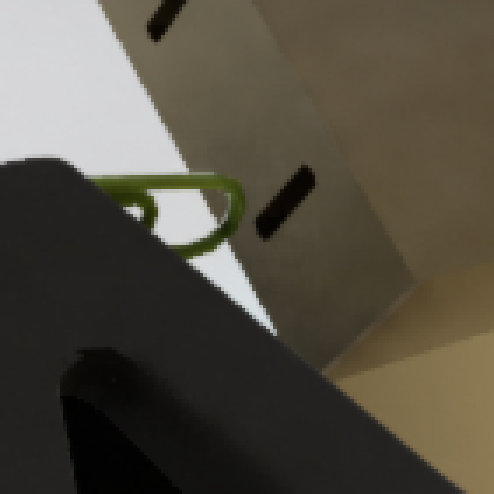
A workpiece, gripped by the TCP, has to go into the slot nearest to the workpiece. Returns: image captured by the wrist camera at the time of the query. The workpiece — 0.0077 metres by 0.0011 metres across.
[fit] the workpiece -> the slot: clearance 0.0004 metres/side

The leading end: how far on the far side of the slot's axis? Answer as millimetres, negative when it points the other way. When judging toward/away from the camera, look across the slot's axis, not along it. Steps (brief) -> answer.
Leading end at (241, 214), slot at (284, 203)
Gap along the axis ≈ 4.4 mm
Pushed straight in, it lands at (286, 204)
Its miss has a component of 1.9 px closer to the camera
Scale that way ≈ 8.79 px/mm
Offset = 1.9 / 8.79 = 0.2 mm
=> -0.2
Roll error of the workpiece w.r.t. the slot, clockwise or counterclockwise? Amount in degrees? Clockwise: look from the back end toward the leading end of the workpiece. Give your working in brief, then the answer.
Across its leading end, its midline runs from (226, 248) to (255, 178)
Matched to the slot, that would run from (220, 237) to (262, 190)
So it's rolled about 20° counterclockwise
=> Counterclockwise, 20°
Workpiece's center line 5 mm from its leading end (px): (182, 217)
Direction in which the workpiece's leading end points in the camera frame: [0.82, -0.02, 0.57]
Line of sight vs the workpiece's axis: 55°
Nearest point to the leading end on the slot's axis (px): (238, 213)
